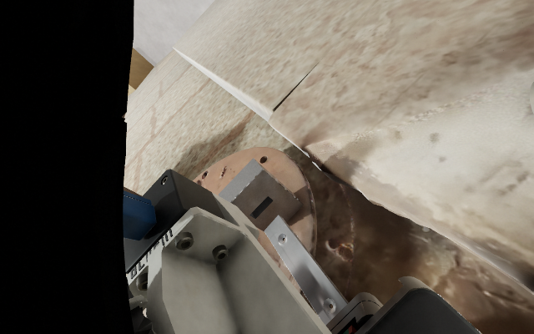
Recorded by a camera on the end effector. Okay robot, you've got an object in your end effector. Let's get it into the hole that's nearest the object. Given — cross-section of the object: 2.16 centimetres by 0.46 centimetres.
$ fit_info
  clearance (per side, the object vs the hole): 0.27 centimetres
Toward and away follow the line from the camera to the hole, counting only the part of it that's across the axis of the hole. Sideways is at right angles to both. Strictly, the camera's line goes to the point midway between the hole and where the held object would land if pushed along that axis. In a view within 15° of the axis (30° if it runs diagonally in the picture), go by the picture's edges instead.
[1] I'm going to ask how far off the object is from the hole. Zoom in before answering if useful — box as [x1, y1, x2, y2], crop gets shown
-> [230, 170, 360, 300]
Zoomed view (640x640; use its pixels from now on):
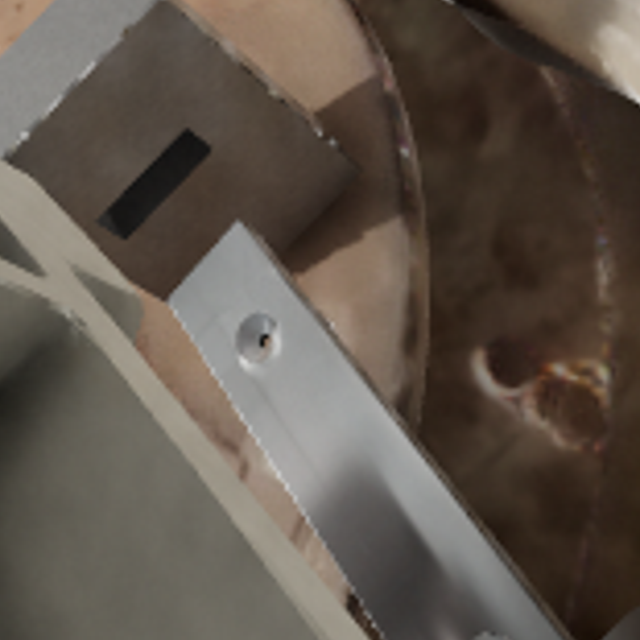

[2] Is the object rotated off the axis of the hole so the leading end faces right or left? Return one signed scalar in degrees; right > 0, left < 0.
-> -1

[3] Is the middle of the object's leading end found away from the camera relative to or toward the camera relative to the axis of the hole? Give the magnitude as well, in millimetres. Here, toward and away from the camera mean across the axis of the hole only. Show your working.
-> Leading end at (208, 262), hole at (155, 185)
Gap along the axis ≈ 21.0 mm
Pushed straight in, it lands at (165, 197)
Its miss has a component of 15.5 px away from the camera
Scale that way ≈ 3.43 px/mm
Offset = 15.5 / 3.43 = 4.5 mm
Answer: 4.5 mm away

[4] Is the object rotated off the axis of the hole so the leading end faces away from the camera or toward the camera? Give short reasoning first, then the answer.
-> Leading end at (208, 262)
50 mm back along its center line: (355, 470)
If it were straight, that would be at (345, 466)
The difference has a component of 9.7 px away from the camera
At about 3.33 px/mm, that's 9.7 / 3.33 = 2.9 mm
Its rear end leans asin(2.9 / 50) = 3° that way, so its leading end points toward the camera
Answer: toward

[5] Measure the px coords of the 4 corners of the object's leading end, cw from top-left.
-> (238, 217), (252, 225), (179, 306), (165, 299)

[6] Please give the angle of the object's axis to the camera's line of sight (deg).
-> 53

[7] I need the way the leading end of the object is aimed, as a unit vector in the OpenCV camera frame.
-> [-0.45, -0.48, 0.75]

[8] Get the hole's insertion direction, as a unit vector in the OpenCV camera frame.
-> [-0.41, -0.45, 0.79]
